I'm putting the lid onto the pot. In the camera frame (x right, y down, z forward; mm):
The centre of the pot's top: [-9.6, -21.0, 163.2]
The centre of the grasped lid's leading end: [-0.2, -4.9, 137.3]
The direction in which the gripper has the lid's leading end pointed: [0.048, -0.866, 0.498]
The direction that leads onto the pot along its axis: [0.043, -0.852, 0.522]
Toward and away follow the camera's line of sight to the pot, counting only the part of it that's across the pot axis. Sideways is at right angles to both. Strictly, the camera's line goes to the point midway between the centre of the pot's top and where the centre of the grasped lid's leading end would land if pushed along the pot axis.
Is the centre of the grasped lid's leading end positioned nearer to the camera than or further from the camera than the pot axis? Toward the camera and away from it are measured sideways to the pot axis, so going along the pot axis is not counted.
nearer

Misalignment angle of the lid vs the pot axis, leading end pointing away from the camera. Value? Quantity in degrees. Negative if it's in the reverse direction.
-1.6

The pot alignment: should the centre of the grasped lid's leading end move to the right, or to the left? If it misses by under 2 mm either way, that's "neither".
left
